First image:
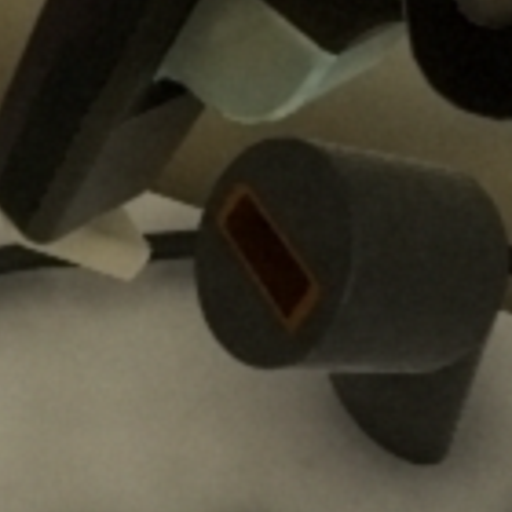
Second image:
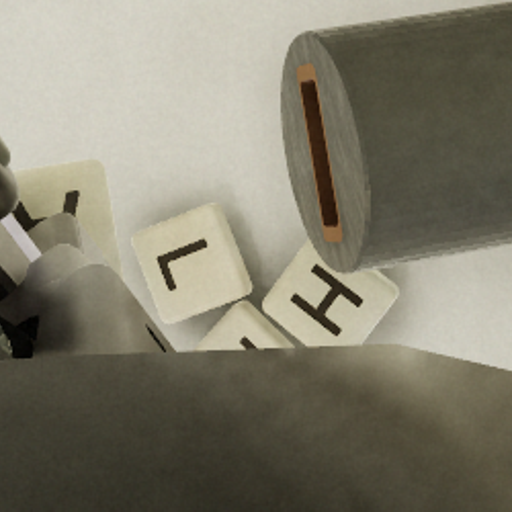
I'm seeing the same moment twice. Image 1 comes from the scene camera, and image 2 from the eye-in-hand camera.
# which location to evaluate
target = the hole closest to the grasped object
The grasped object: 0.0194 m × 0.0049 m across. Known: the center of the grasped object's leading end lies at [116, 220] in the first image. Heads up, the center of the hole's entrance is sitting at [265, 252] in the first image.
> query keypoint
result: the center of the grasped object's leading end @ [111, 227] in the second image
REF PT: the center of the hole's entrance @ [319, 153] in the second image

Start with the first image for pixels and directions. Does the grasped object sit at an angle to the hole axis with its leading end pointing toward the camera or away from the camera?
Away

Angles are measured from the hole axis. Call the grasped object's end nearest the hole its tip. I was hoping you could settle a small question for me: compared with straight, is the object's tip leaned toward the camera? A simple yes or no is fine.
No

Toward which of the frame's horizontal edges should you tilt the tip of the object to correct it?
Toward the top edge

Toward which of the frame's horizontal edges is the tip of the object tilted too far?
Toward the bottom edge

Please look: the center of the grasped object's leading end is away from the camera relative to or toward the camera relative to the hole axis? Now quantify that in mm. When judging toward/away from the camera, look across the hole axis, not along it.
Toward, 8.7 mm

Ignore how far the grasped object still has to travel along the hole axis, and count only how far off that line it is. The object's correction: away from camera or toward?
Away from the camera.
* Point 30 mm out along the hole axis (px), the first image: [100, 236]
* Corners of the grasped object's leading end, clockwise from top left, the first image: [100, 162], [158, 255], [134, 284], [79, 189]
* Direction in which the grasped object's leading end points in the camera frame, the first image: [0.74, 0.23, 0.63]
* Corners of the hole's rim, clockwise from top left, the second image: [299, 82], [314, 77], [339, 227], [323, 226]
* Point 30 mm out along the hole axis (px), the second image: [120, 184]
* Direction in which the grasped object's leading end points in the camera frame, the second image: [0.91, -0.12, 0.39]
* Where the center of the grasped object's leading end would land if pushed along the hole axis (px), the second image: [341, 189]
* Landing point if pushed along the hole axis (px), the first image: [307, 241]

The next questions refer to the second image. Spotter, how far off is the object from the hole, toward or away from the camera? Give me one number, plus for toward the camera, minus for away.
+7.0 mm

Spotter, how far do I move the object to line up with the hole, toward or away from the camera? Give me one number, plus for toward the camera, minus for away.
-7.0 mm
